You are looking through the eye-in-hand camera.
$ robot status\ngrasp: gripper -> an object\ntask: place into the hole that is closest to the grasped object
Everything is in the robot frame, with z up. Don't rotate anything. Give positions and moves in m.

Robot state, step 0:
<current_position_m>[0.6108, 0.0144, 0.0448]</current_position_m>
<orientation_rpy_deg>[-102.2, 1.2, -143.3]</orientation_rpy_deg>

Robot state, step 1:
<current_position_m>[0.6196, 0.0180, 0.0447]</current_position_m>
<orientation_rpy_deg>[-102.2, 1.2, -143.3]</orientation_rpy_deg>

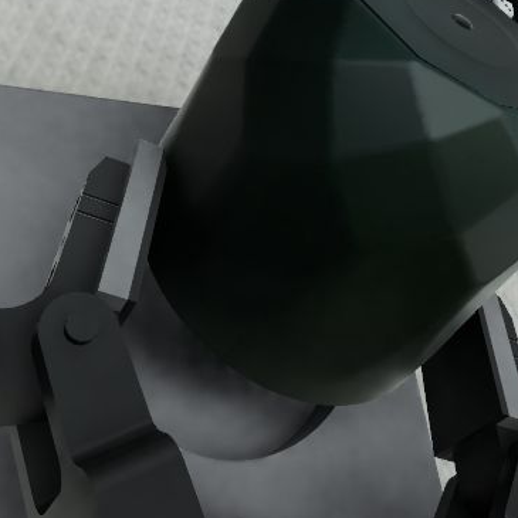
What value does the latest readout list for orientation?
[-102.2, 1.2, -143.3]
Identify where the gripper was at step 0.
[0.6108, 0.0144, 0.0448]
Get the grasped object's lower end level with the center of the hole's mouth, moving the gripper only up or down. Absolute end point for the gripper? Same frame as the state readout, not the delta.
[0.6196, 0.0180, 0.0130]
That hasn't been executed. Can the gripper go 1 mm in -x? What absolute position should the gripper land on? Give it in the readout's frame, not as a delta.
[0.6186, 0.0180, 0.0447]
